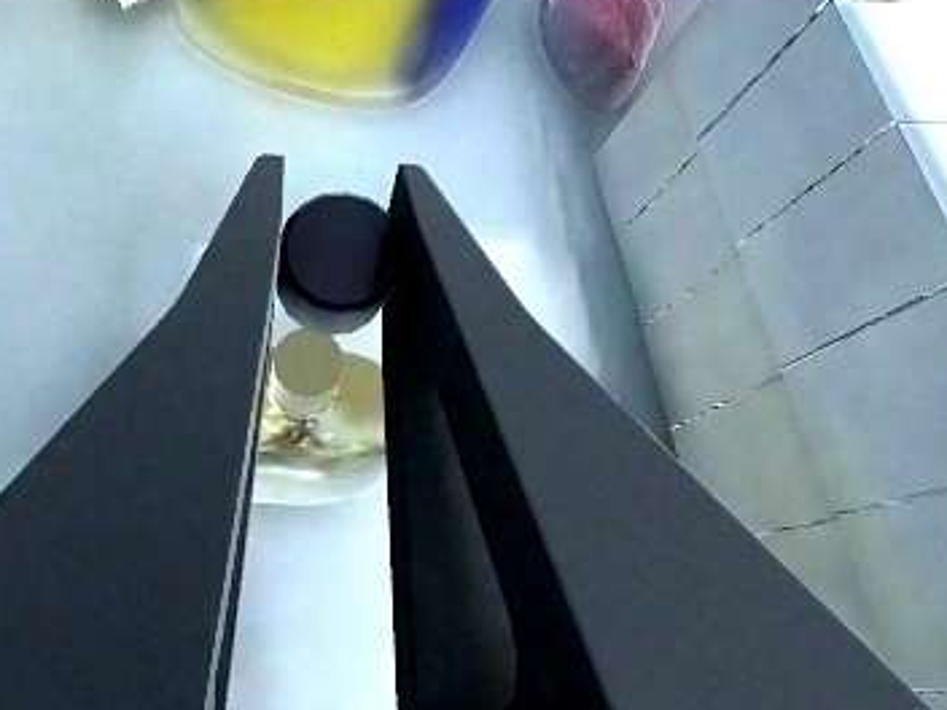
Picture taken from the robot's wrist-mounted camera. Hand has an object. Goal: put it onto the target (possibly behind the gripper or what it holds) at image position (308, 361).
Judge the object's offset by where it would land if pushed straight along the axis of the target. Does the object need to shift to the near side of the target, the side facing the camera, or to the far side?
near
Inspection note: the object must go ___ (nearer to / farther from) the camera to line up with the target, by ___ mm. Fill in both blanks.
Nearer to, 2 mm
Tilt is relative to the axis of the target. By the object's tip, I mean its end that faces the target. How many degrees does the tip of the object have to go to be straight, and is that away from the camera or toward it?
8°, toward the camera
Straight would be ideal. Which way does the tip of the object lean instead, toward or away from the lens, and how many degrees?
Away from the lens, 8°
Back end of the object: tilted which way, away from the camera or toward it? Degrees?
Toward the camera, 8°
